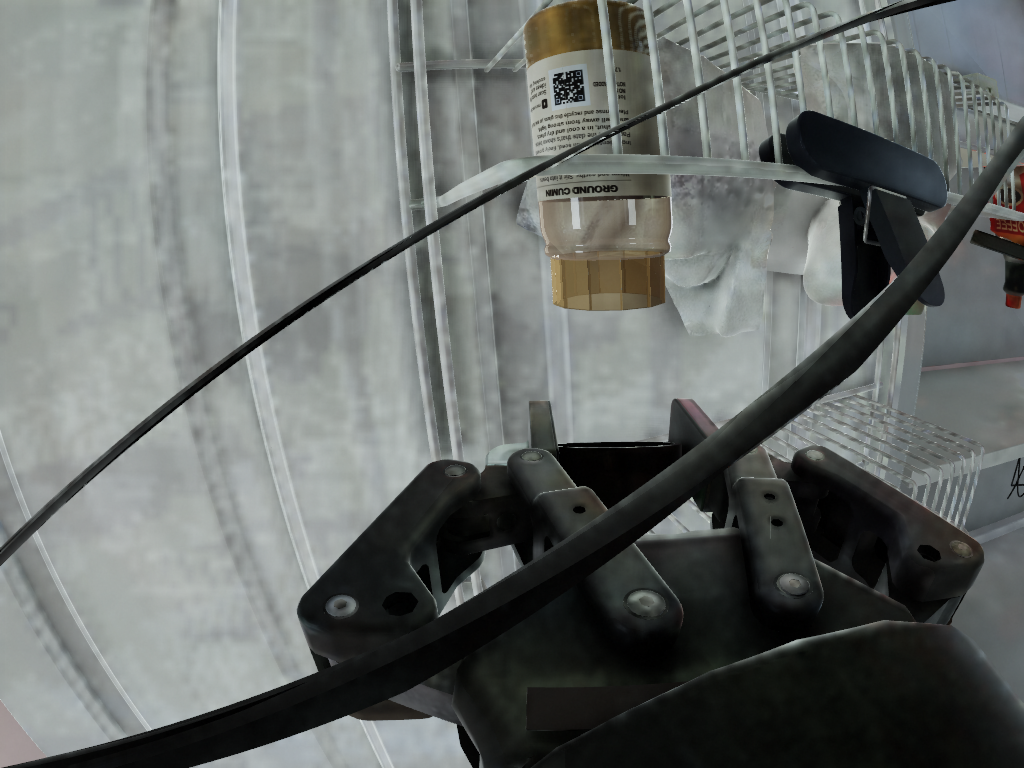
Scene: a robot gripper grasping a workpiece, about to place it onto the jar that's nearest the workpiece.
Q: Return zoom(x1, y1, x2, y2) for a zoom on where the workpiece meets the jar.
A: zoom(470, 240, 820, 590)
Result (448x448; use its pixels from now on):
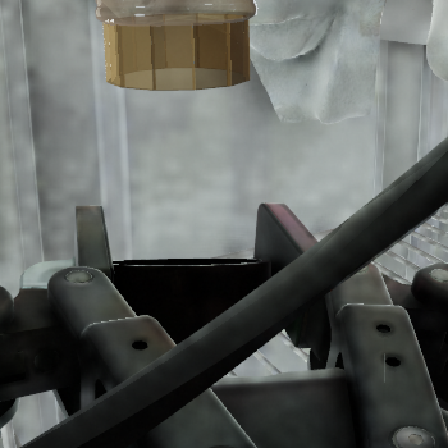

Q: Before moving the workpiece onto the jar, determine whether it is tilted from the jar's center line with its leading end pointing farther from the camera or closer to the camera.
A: Farther

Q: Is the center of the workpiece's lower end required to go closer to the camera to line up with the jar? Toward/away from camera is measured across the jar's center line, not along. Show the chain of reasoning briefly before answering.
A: Leading end at x=184, y=261, jar at x=179, y=78
Gap along the axis ≈ 43.0 mm
Pushed straight on, it lands at x=180, y=93
Its miss has a component of 14.8 px closer to the camera
Scale that way ≈ 0.67 px/mm
Offset = 14.8 / 0.67 = 22.1 mm
So: No
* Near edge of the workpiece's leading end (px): x=184, y=265
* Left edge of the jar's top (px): x=107, y=80
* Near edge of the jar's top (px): x=179, y=90
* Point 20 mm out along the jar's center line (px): x=181, y=150
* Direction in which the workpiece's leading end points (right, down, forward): [0.00, -1.00, 0.08]
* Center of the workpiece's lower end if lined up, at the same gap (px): x=182, y=228
